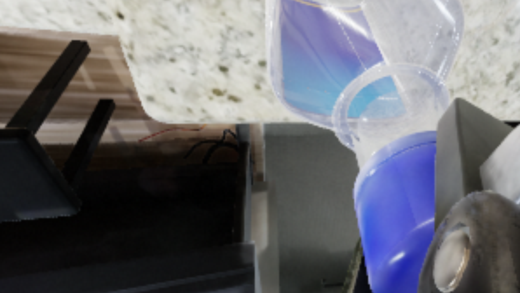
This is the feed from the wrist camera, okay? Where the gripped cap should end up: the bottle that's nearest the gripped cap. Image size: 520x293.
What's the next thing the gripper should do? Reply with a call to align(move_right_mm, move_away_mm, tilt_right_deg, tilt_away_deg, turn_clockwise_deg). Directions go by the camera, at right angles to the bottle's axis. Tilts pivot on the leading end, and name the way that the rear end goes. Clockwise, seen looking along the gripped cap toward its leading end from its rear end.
align(0.2, -0.3, 0, 10, 0)
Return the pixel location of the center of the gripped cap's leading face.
[421, 185]
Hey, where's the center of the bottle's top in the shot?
[414, 166]
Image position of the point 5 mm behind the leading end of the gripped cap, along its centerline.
[427, 201]
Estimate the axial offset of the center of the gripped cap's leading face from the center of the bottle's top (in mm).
5.4
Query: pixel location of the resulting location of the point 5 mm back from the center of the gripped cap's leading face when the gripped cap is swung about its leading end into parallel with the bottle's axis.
[428, 203]
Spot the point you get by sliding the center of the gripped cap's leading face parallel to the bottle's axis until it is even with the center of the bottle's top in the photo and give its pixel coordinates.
[414, 167]
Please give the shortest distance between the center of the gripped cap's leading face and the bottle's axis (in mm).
0.4
